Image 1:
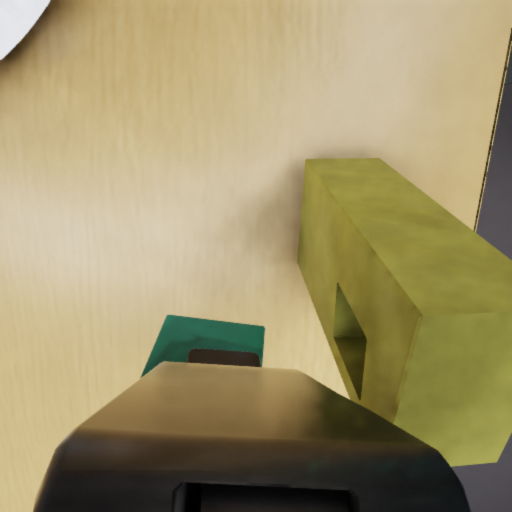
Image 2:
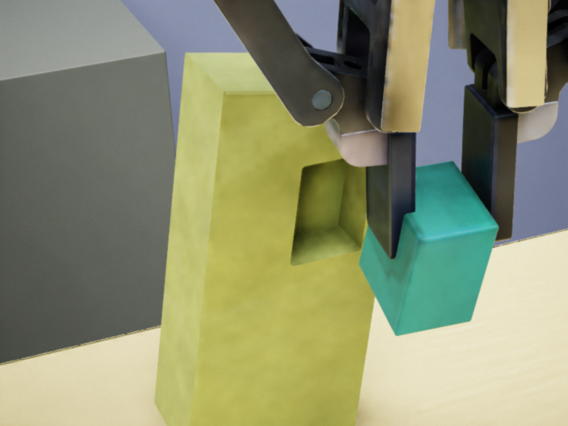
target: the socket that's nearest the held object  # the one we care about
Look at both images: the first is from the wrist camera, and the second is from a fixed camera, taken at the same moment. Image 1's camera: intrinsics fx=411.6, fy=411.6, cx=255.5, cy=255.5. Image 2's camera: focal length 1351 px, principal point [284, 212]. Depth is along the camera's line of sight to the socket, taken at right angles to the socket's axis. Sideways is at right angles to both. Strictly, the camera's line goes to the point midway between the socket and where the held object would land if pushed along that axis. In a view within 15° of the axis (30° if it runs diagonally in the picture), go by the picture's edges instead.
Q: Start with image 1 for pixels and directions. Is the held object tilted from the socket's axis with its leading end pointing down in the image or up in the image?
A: down

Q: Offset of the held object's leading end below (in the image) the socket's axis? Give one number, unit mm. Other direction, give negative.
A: +13.7

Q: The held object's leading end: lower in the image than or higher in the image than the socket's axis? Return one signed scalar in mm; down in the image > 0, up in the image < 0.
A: +13.7

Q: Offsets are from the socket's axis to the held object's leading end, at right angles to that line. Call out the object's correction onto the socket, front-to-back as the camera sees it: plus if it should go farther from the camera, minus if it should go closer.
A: +4.4 mm

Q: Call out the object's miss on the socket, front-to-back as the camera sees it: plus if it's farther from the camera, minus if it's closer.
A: -4.4 mm

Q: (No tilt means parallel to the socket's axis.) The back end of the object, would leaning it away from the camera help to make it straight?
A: No

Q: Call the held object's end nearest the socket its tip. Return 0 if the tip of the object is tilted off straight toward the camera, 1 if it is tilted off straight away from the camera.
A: 0
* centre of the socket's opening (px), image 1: [347, 337]
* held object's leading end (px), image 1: [259, 385]
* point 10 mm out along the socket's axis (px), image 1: [319, 339]
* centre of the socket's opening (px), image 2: [332, 209]
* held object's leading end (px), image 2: [404, 212]
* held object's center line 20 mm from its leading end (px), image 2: [430, 253]
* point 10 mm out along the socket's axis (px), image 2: [345, 223]
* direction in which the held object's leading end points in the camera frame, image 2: [-0.27, -0.55, 0.79]
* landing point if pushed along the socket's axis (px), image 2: [358, 169]
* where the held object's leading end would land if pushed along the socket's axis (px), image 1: [356, 378]
